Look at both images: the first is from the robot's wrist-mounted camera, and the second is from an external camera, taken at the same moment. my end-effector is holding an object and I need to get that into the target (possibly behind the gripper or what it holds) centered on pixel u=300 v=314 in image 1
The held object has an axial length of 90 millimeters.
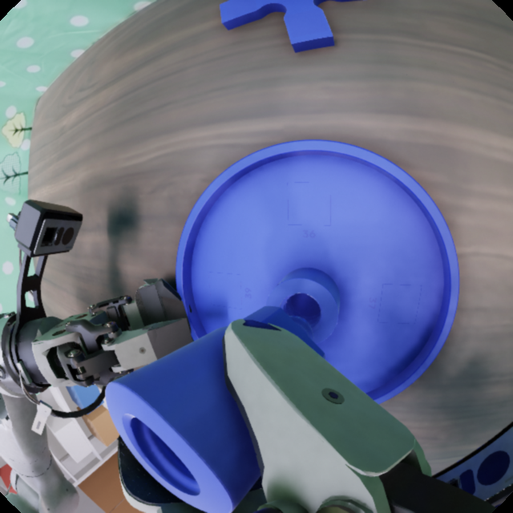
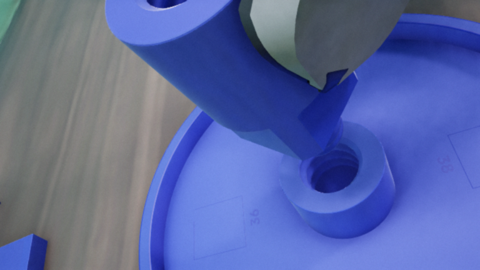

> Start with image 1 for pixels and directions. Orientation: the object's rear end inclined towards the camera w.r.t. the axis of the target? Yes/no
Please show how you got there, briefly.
Leading end at [296, 330]
50 mm back along its center line: [244, 382]
If it were straight, that would be at [263, 397]
The difference has a component of 3.0 px towards the camera
At about 1.89 px/mm, that's 3.0 / 1.89 = 1.6 mm
Its rear end leans asin(1.6 / 50) = 2° that way, so its leading end points away from the camera
Answer: yes

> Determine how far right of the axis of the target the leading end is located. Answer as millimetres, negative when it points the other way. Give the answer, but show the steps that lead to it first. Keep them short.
Leading end at [296, 330], target at [300, 314]
Gap along the axis ≈ 17.7 mm
Pushed straight in, it lands at [302, 316]
Its miss has a component of 3.5 px right
Scale that way ≈ 1.72 px/mm
Offset = 3.5 / 1.72 = 2.0 mm
Answer: 2.0

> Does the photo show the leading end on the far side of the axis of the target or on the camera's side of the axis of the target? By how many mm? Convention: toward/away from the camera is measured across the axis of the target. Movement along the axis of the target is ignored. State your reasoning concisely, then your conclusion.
Image 1: leading end at [296, 330], target at [300, 314]
Image 2: leading end at [319, 136], target at [329, 164]
Let g be the gap along the axis, d the offset away from image 1's camera, and s the offset to the right in image 1
s ≈ 2.0 mm
In image 1 it looks 8.5 mm out along the axis: 0.46 g + 0.89 d - 0.01 s = 8.5
In image 2 it looks 11.2 mm out along the axis: 0.56 g - 0.43 d + 0.7 s = 11.2
Solving: g = 17.8 mm, d = 0.4 mm
Answer: 0.4 mm to the far side

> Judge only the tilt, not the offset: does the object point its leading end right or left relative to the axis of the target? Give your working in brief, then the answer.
Leading end at [296, 330]
50 mm back along its center line: [244, 382]
If it were straight, that would be at [263, 397]
The difference has a component of 23.2 px left
At about 2.91 px/mm, that's 23.2 / 2.91 = 8.0 mm
Its rear end leans asin(8.0 / 50) = 9° that way, so its leading end points right
Answer: right
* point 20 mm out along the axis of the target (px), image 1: [292, 330]
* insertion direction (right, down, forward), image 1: [0.36, -0.19, 0.91]
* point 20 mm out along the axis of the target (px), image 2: [315, 137]
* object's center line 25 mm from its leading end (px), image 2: [294, 104]
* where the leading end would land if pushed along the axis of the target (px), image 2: [331, 160]

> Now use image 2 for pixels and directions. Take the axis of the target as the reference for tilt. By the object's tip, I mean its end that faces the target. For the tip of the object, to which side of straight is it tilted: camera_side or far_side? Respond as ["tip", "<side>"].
["tip", "far_side"]

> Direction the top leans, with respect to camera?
Toward the camera.
